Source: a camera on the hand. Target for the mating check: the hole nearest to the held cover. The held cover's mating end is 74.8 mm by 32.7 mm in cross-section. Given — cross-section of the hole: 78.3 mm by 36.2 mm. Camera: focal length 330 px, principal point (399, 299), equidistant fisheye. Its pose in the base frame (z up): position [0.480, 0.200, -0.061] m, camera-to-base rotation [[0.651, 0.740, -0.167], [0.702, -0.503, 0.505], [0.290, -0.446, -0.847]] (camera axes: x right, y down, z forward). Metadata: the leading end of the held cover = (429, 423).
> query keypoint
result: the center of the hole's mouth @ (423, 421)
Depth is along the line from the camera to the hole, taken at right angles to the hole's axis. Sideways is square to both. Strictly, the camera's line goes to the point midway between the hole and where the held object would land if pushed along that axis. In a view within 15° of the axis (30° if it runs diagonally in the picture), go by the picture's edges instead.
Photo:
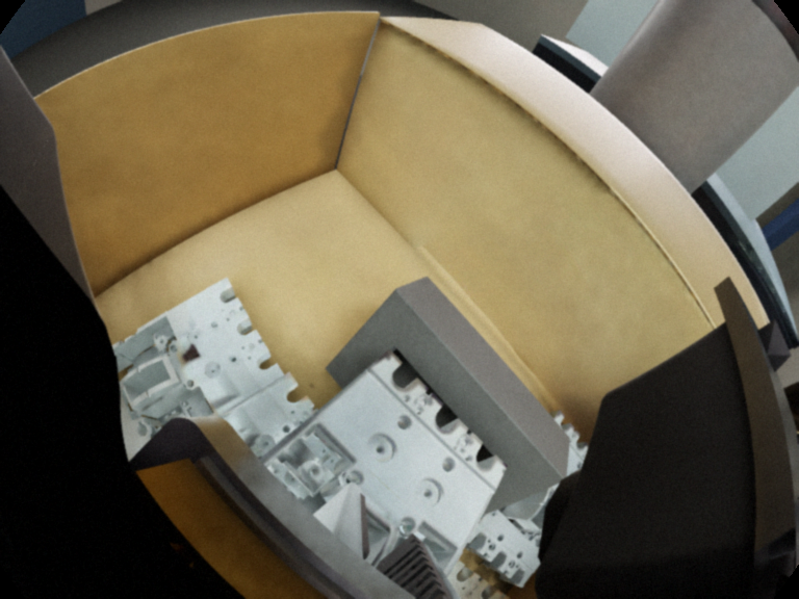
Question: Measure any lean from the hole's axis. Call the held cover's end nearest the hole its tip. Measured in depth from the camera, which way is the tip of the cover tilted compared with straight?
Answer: Toward the camera
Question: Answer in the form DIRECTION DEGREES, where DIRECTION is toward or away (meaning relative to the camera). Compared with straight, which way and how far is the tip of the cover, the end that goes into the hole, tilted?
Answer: toward 12
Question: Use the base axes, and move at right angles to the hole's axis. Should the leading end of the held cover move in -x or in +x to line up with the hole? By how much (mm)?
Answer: 0.3 mm +x
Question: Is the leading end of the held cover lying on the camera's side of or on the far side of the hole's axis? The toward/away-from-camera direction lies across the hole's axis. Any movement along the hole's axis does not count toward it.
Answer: Camera's side
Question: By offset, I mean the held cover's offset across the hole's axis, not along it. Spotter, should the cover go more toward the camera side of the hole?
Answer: No
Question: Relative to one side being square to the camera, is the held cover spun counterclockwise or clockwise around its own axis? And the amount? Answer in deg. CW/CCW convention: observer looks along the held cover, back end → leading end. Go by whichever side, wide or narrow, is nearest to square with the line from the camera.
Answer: 14° clockwise
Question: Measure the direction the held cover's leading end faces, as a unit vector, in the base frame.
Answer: [-0.06, 0.95, -0.31]
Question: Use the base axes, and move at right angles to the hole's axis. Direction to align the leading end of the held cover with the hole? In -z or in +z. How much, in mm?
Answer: 12.3 mm -z
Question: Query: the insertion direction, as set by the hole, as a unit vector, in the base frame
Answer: [0.00, 0.87, -0.49]
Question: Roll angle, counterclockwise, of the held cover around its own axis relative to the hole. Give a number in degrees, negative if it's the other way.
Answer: 1
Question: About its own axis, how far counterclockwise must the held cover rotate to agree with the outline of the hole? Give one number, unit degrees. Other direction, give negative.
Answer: -1
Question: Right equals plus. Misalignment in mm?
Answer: 3.3 mm
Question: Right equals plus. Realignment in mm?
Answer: -3.3 mm
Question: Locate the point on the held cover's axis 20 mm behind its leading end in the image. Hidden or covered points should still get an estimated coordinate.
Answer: (407, 453)
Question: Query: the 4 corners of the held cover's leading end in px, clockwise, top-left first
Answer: (389, 348), (507, 465), (462, 481), (359, 380)
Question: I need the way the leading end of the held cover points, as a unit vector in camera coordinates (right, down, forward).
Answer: [0.54, -0.38, 0.75]
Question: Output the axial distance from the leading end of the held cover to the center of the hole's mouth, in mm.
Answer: 14.4
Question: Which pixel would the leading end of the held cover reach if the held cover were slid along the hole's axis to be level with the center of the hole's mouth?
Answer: (441, 408)
